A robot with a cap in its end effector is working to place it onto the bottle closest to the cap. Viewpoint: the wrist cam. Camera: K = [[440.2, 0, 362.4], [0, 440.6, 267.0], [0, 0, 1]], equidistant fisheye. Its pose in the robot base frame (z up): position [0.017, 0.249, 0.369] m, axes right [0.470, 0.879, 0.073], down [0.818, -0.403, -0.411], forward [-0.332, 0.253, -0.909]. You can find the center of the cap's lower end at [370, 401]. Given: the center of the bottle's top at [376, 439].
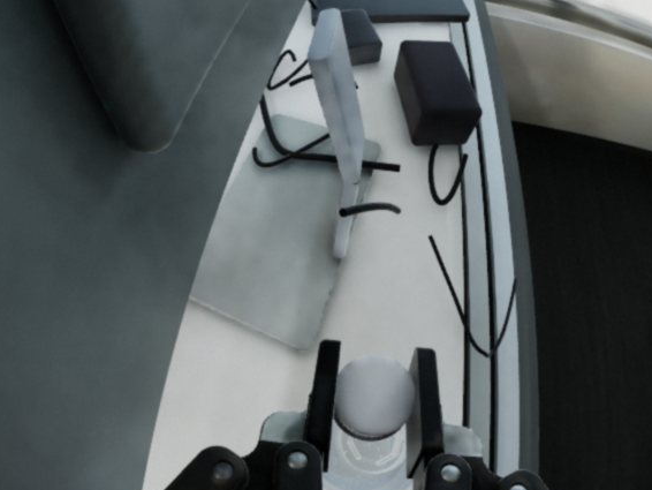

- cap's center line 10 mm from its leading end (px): [373, 397]

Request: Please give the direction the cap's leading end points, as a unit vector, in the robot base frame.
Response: [0.01, -0.01, -1.00]

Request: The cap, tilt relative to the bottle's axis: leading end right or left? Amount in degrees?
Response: 0 deg
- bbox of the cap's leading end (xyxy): [329, 362, 410, 441]
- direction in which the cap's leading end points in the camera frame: [-0.07, 0.42, 0.90]

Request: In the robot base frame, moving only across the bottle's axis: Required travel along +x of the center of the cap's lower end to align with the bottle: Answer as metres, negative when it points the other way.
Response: 0.0128

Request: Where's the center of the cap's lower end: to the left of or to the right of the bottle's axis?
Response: left

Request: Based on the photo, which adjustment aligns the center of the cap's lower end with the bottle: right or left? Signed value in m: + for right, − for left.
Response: 0.0045
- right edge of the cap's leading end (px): [410, 401]

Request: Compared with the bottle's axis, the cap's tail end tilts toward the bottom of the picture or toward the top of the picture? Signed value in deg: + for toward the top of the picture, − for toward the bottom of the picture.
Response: 1

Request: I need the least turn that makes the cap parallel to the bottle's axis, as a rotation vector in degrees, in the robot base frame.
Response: [0, 1, 0]

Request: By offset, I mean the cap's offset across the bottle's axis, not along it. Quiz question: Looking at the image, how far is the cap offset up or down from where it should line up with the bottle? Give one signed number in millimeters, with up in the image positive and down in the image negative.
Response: +12.1 mm
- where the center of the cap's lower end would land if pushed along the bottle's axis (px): [364, 408]
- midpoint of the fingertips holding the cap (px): [375, 360]

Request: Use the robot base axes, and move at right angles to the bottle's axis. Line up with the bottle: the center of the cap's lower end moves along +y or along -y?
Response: -y
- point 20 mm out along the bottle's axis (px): [382, 437]
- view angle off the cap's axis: 9 deg
